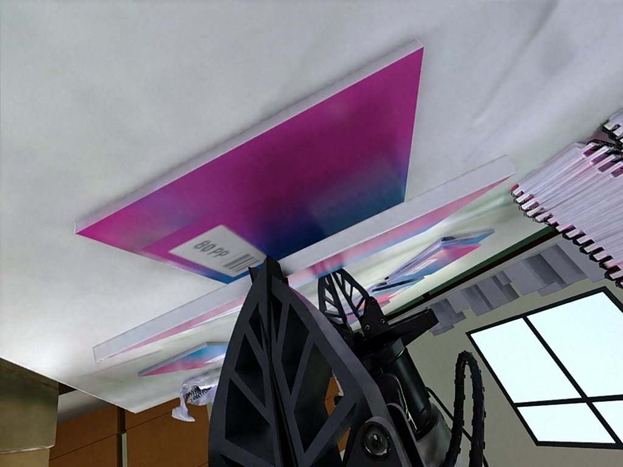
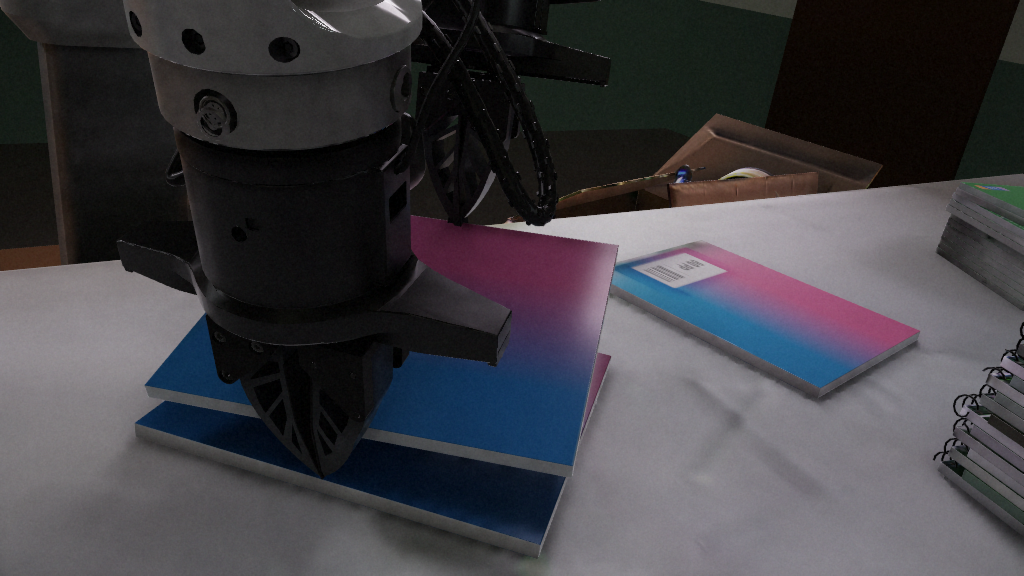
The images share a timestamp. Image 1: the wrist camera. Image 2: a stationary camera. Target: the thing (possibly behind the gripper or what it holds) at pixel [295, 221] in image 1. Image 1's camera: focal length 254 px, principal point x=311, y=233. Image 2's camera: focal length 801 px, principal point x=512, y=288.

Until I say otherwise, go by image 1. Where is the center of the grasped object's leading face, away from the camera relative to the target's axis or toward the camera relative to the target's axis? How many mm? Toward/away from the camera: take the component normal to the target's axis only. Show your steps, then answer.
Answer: Image 1: leading end at x=313, y=265, target at x=295, y=221
Image 2: leading end at x=410, y=317, target at x=406, y=384
Let g be the gap along the axis, d the offset away from image 1's camera, and s the offset to the right in image 1
s ≈ -0.6 mm
In image 1 it looks 34.3 mm out along the axis: 0.86 g + 0.5 d = 34.3
In image 2 it looks 34.3 mm out along the axis: 0.85 g - 0.46 d - 0.25 s = 34.3
Solving: g = 40.0 mm, d = -0.3 mm
Answer: 0.3 mm toward
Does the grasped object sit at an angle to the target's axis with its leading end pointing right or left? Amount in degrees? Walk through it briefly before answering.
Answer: Leading end at x=313, y=265
10 mm back along its center line: x=318, y=277
If it were straight, that would be at x=318, y=277
The difference has a component of 0.1 px right
At about 1.4 px/mm, that's 0.1 / 1.4 = 0.1 mm
Its tail end leans asin(0.1 / 10) = 1° that way, so its leading end points left
Answer: 1 degree left
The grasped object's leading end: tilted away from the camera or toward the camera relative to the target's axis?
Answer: toward
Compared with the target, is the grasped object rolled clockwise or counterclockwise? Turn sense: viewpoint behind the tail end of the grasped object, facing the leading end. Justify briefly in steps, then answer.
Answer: Across its leading end, its midline runs from x=204, y=314 to x=444, y=206
Matched to the target, that would run from x=197, y=316 to x=440, y=208
So it's rolled about 5° counterclockwise
Answer: counterclockwise
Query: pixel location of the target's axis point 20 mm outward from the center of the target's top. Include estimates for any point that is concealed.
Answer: x=304, y=242
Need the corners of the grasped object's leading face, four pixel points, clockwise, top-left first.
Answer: x=92, y=347, x=506, y=154, x=421, y=224, x=252, y=299
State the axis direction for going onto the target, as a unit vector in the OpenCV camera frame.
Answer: [-0.36, -0.82, 0.44]
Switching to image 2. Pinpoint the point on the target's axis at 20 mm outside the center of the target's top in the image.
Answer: x=408, y=352
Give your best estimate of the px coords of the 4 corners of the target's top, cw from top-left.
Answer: x=133, y=423, x=321, y=284, x=612, y=355, x=540, y=545
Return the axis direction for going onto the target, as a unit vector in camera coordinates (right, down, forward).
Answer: [-0.13, 0.91, 0.41]
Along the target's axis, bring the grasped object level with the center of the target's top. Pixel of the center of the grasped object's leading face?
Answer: x=405, y=384
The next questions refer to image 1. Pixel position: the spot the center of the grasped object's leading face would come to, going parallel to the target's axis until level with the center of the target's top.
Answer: x=295, y=221
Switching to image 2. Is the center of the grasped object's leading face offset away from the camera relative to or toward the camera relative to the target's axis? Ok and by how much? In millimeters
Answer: 0.6 mm away
